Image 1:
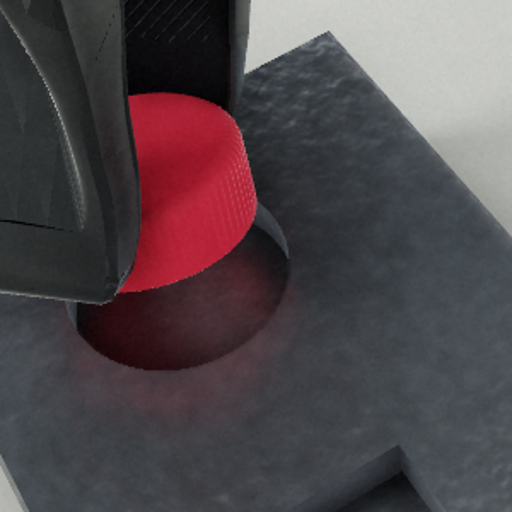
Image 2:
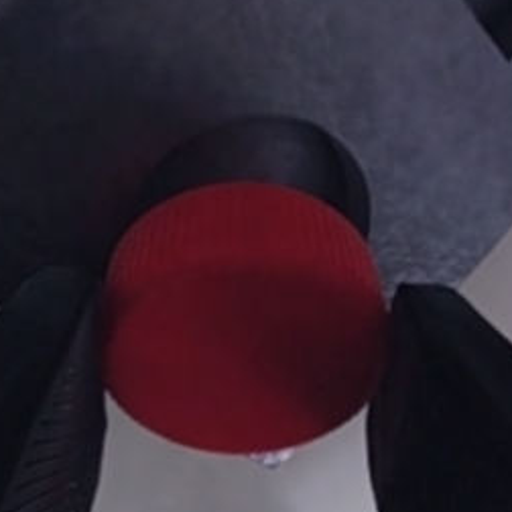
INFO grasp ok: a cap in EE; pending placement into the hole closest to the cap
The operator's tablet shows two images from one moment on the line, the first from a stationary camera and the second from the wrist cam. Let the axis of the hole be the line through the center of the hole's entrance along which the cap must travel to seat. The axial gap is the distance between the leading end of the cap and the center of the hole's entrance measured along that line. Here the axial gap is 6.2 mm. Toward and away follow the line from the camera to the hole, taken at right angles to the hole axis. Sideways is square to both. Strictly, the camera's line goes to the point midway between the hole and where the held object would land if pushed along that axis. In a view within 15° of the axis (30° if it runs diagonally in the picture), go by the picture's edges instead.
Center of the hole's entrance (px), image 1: (175, 271)
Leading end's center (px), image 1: (146, 220)
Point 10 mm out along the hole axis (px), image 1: (161, 227)
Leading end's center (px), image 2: (241, 298)
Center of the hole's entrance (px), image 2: (253, 239)
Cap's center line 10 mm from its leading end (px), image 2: (243, 361)
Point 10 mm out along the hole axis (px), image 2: (282, 280)
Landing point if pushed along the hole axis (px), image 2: (226, 272)
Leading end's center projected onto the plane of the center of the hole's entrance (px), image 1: (155, 247)
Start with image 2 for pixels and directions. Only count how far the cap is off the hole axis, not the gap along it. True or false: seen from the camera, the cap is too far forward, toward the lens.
False
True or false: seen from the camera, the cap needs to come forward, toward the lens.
True
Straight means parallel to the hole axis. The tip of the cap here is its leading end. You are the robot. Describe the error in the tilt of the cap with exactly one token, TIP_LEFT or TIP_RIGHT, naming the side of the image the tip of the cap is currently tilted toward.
TIP_RIGHT
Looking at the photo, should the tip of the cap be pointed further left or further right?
It should be pointed further left.
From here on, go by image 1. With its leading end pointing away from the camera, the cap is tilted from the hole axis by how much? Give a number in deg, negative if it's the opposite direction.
-17
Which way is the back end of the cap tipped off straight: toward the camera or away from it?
The back end is tipped away from the camera.
